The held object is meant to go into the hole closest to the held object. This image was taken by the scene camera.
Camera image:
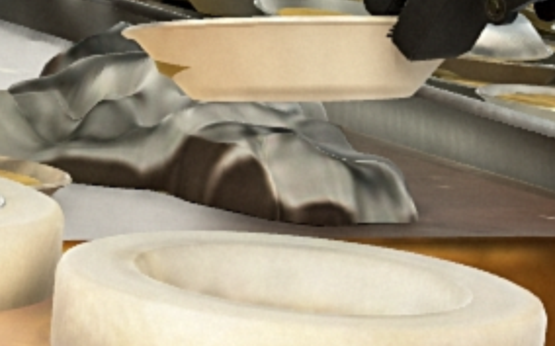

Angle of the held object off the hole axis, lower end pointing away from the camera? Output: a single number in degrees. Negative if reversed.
-9
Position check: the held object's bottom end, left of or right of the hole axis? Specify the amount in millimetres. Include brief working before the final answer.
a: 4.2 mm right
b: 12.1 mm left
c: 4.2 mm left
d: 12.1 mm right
Lower end at [301, 97], hole at [303, 280]
Gap along the axis ≈ 37.5 mm
Pushed straight in, it lands at [284, 272]
Its miss has a component of 19.8 px left
Scale that way ≈ 4.71 px/mm
Offset = 19.8 / 4.71 = 4.2 mm
Final answer: c
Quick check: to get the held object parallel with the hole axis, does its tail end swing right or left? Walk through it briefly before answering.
Lower end at [301, 97]
10 mm back along its center line: [301, 50]
If it were straight, that would be at [306, 50]
The difference has a component of 5.8 px left
At about 4.75 px/mm, that's 5.8 / 4.75 = 1.2 mm
Its tail end leans asin(1.2 / 10) = 7° that way, so its lower end points right
Final answer: right
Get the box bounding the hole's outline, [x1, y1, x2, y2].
[139, 249, 467, 314]
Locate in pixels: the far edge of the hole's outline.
[305, 253]
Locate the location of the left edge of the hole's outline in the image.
[136, 263]
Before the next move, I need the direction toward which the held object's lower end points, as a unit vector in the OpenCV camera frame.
[0.02, 1.00, 0.08]
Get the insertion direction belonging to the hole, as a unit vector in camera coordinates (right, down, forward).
[-0.11, 0.97, 0.23]
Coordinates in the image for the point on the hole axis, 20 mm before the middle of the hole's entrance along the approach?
[312, 187]
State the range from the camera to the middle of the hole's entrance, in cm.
77.2 cm
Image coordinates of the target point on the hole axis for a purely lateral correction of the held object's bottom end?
[321, 104]
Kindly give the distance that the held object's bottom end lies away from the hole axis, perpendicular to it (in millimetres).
9.5 mm
